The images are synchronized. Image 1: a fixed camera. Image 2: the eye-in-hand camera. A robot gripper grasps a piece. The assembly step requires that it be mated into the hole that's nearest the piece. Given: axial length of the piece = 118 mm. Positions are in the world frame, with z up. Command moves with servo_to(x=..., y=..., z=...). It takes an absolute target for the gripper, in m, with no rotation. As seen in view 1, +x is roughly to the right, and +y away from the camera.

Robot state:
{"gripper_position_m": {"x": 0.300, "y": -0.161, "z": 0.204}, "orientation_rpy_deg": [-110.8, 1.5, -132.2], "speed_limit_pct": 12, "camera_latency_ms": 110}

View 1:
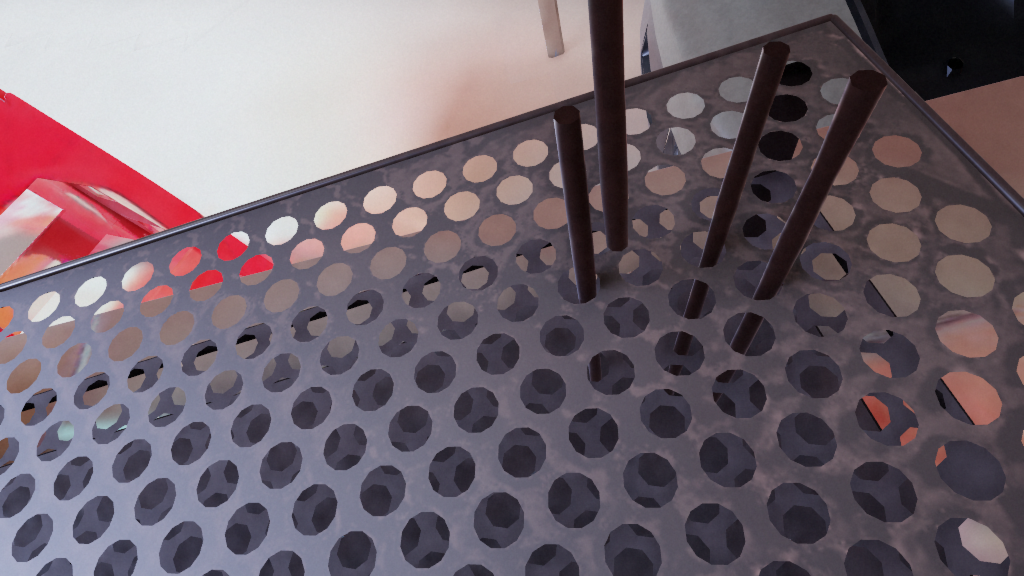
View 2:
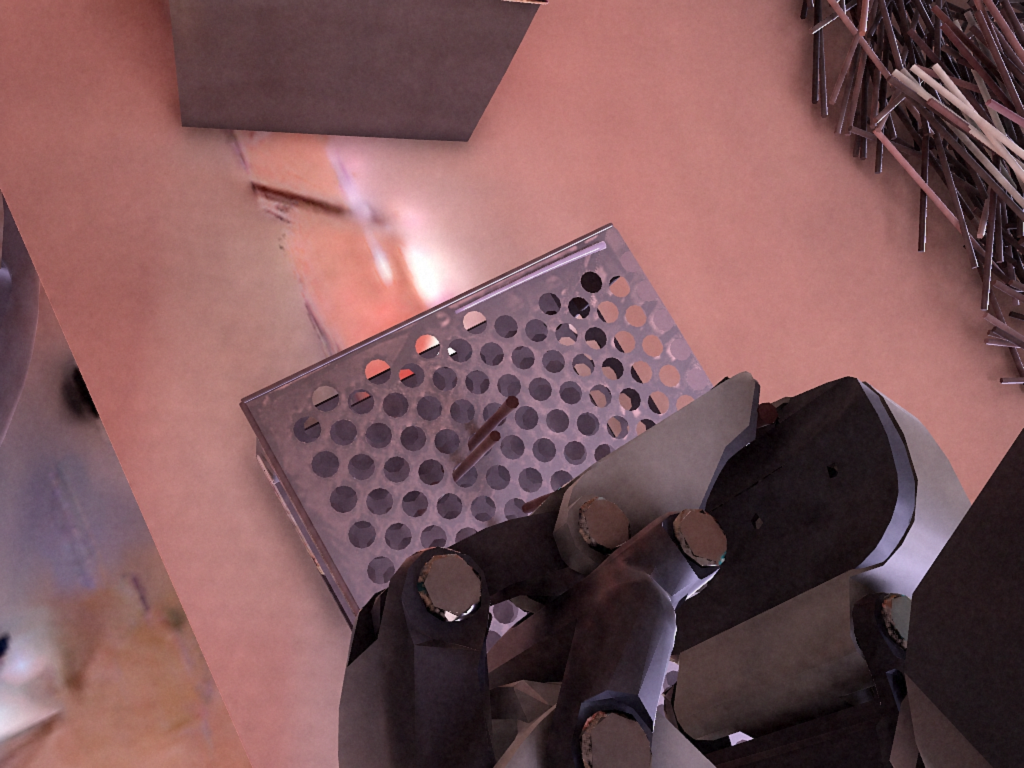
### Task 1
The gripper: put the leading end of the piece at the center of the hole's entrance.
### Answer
servo_to(x=0.301, y=-0.164, z=0.185)
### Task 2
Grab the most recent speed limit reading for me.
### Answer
12%
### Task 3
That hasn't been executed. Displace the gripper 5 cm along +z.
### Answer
servo_to(x=0.300, y=-0.161, z=0.254)
